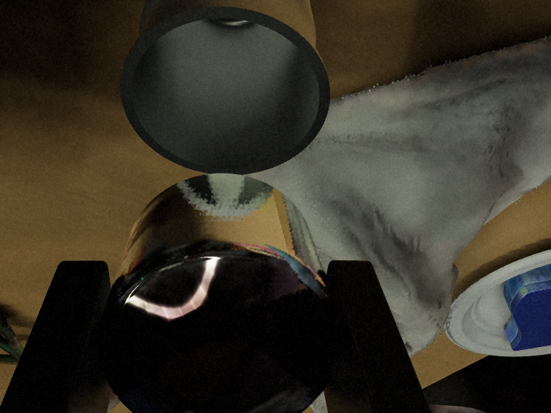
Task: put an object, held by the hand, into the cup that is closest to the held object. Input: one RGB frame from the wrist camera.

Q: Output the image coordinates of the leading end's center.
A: (222, 258)
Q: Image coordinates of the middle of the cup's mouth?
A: (226, 102)
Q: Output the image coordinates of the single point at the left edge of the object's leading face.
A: (127, 257)
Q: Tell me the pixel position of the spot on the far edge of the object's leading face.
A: (219, 334)
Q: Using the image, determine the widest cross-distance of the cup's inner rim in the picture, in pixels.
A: 188
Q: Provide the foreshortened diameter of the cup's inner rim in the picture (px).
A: 149
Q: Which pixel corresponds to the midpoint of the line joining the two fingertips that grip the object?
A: (222, 299)
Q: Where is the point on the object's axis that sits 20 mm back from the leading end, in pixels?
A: (221, 316)
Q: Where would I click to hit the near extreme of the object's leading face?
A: (224, 171)
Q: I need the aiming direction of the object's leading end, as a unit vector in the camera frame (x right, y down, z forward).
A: [-0.09, -0.39, 0.92]
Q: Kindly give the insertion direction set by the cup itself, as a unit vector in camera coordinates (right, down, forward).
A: [-0.04, -0.76, 0.64]
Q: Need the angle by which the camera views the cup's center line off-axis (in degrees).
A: 39
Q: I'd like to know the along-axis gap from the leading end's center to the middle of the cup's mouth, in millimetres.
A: 55.3
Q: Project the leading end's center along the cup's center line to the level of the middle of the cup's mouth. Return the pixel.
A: (228, 91)
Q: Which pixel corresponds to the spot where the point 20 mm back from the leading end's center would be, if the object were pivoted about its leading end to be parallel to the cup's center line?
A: (218, 351)
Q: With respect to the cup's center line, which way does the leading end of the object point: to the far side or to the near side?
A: far side
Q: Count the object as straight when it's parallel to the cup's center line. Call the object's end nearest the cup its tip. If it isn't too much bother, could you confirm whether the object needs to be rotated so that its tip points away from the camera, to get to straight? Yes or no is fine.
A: No
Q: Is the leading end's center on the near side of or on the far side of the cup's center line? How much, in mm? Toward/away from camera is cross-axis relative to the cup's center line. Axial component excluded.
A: 4.0 mm to the near side
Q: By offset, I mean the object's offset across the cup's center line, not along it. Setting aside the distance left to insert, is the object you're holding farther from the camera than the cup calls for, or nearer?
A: Nearer
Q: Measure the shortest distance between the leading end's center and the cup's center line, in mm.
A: 4.0
